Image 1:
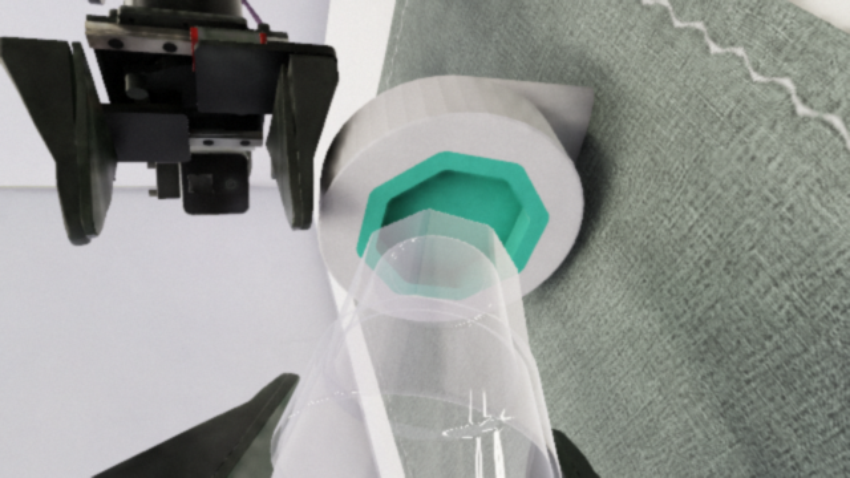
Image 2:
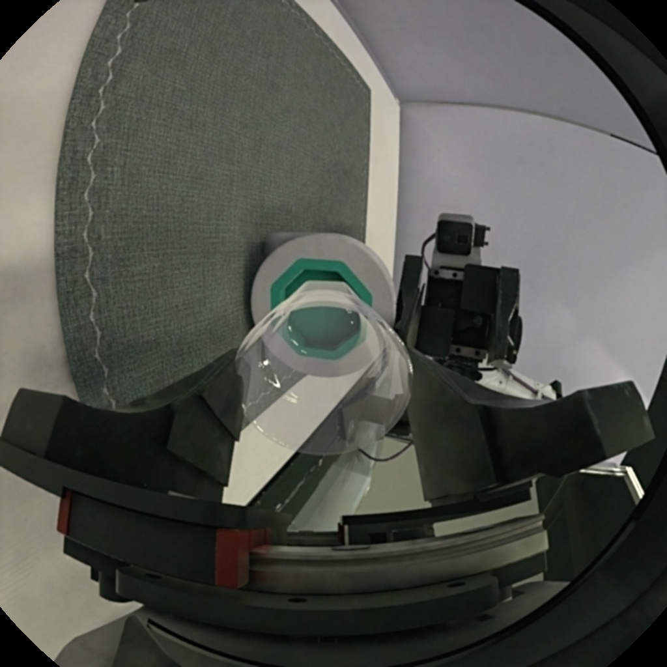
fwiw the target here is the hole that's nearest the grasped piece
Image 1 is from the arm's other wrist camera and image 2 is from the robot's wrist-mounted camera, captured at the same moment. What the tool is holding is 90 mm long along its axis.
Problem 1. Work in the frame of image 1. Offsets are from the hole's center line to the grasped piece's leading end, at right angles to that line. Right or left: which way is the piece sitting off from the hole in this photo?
left

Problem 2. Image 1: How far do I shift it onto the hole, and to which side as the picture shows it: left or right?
10.3 mm to the right

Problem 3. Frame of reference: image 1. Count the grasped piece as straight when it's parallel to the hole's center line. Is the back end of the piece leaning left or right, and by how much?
Left, 11.7°

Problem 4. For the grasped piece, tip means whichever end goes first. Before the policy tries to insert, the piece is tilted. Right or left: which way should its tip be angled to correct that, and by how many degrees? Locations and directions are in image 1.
Left, 11.7 degrees

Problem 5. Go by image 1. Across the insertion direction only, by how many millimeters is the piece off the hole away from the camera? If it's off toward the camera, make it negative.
-4.4 mm

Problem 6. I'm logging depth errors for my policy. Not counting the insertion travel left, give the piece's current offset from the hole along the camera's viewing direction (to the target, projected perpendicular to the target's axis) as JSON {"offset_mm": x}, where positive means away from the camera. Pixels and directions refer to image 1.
{"offset_mm": -4.4}

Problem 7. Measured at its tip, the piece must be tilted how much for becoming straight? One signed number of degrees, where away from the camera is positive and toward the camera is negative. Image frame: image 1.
-5.5°
